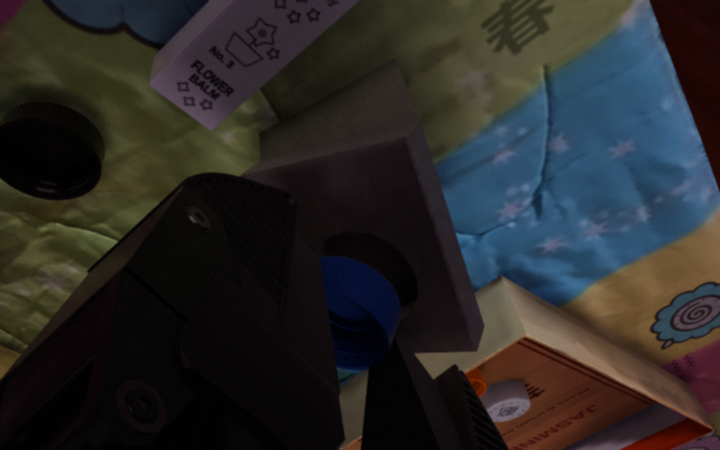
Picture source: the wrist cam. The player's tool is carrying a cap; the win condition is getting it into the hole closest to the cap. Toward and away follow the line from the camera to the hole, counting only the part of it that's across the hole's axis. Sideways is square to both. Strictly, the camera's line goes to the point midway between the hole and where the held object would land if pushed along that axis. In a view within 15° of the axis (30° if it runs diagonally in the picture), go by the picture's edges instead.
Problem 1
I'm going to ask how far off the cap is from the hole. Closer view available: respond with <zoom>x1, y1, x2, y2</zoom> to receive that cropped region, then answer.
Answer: <zoom>260, 150, 490, 380</zoom>
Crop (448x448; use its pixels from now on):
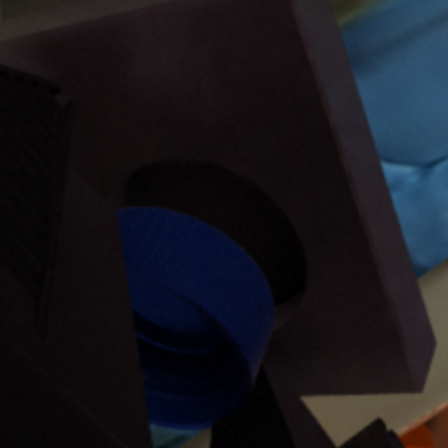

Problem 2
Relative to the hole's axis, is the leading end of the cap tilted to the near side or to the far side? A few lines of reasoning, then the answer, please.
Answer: If it were straight, the cap would be seen about 43° from end-on
It's seen about 52° from end-on
Its tail end leans 52 - 43 = 9° to the far side, so its leading end points to the near side
=> Near side

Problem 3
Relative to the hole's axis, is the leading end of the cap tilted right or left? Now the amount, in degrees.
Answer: Left, 5°

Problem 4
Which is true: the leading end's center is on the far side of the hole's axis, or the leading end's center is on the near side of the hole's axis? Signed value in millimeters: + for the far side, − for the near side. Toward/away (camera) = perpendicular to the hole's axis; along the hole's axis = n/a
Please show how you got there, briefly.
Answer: Leading end at (176, 281), hole at (201, 254)
Gap along the axis ≈ 10.3 mm
Pushed straight in, it lands at (201, 243)
Its miss has a component of 9.2 px to the near side
Scale that way ≈ 4.9 px/mm
Offset = 9.2 / 4.9 = 1.9 mm
=> -1.9

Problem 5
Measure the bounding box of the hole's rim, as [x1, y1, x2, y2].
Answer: [104, 159, 306, 342]

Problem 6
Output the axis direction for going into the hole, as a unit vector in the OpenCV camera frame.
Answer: [0.37, -0.47, 0.80]

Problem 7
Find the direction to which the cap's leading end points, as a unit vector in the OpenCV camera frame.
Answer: [0.34, -0.61, 0.71]

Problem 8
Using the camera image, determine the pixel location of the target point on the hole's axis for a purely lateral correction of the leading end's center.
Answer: (176, 292)
